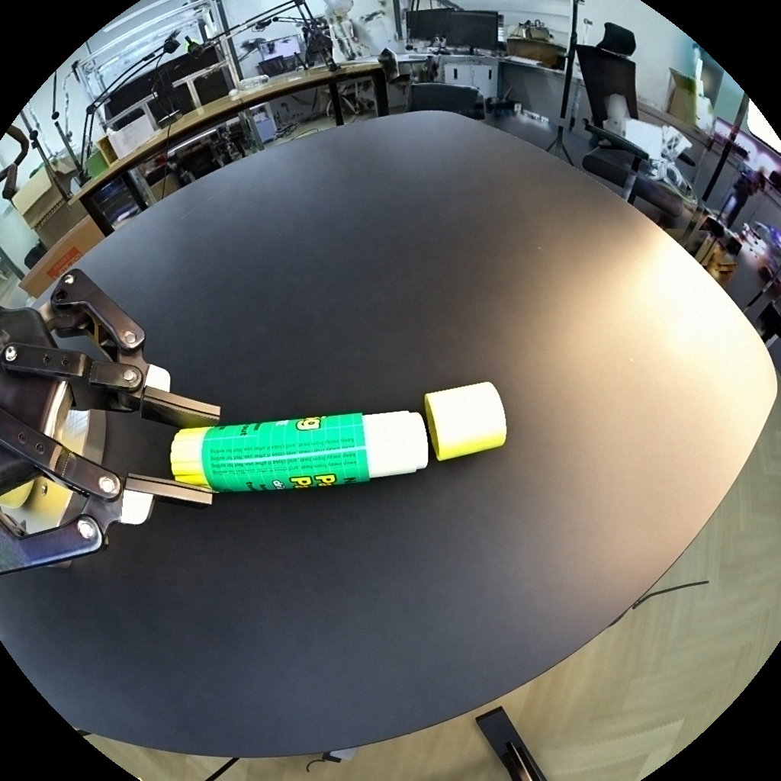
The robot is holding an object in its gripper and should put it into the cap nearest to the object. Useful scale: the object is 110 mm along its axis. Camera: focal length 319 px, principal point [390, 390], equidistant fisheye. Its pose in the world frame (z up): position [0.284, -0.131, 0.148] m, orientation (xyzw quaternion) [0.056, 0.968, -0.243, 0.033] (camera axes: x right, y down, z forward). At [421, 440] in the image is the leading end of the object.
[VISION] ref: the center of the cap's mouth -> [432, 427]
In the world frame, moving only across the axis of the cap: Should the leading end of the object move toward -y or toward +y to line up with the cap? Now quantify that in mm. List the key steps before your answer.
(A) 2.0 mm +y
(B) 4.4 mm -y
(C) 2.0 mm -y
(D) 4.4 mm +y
Move toward the bottom of the picture ≈ -4.4 mm, along [-0.08, 0.94, -0.33]
Move away from the viewer ≈ 0.8 mm, along [0.03, -0.33, -0.94]
y: -4.4 × 0.94 + 0.8 × -0.33 = -4.4 mm
Answer: B

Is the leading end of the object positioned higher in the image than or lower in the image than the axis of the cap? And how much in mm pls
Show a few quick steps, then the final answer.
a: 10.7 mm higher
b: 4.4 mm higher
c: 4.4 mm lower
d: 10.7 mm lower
Leading end at [421, 440], cap at [432, 427]
Gap along the axis ≈ 5.8 mm
Pushed straight in, it lands at [434, 437]
Its miss has a component of 9.9 px toward the bottom of the picture
Scale that way ≈ 2.26 px/mm
Offset = 9.9 / 2.26 = 4.4 mm
Answer: c

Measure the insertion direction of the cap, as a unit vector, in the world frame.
[-1.00, -0.08, 0.00]

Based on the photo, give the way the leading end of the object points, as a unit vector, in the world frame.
[-0.99, -0.05, -0.14]

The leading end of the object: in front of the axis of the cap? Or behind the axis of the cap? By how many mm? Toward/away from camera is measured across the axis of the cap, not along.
Hard to tell from this view: probably between 11.0 mm in front and 7.0 mm behind. I'd look again from closer, or from another side.

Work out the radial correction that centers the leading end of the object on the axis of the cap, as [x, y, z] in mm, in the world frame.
[0.4, -4.4, 0.8]

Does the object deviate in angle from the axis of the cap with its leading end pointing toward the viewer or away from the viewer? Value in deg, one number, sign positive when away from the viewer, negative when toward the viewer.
7

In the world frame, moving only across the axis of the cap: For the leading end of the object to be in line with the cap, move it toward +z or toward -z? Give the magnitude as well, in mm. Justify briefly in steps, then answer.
Move toward the bottom of the picture ≈ -4.4 mm, along [-0.08, 0.94, -0.33]
Move away from the viewer ≈ 0.8 mm, along [0.03, -0.33, -0.94]
z: -4.4 × -0.33 + 0.8 × -0.94 = 0.7 mm
Answer: +z, 0.7 mm
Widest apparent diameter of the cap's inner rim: 62 px
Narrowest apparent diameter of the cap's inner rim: 7 px
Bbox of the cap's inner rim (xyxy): [425, 397, 439, 458]
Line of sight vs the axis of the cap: 84°
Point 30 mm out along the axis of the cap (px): [365, 441]
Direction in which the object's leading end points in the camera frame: [0.99, -0.10, 0.12]
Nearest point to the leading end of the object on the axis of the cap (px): [419, 430]
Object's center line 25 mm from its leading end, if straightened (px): [365, 451]
